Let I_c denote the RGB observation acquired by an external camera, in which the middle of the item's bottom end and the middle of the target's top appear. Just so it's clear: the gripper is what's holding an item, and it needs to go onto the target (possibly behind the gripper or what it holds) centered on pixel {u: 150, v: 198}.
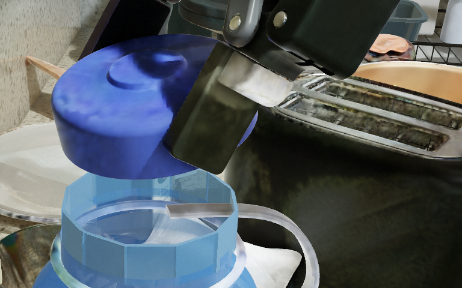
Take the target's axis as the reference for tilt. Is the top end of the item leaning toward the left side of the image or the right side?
Left side
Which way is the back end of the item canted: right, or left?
It's canted left.
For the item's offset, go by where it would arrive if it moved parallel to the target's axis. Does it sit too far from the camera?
No.
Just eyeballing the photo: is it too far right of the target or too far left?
It's too far right.
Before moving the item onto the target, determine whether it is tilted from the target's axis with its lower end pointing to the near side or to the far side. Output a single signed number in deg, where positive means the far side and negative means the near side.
6
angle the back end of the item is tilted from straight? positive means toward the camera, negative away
+6°
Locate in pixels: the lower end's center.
[160, 123]
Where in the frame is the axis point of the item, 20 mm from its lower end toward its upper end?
[148, 74]
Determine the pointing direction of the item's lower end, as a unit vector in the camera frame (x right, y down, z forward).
[0.16, 0.84, 0.52]
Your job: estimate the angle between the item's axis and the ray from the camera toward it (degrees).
61°
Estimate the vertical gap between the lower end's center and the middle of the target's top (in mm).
33 mm
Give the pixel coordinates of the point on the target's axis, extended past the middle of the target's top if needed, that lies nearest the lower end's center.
[151, 120]
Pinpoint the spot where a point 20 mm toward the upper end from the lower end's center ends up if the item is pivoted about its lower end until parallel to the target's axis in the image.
[162, 70]
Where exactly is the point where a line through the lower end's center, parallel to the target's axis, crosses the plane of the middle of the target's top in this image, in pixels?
[159, 202]
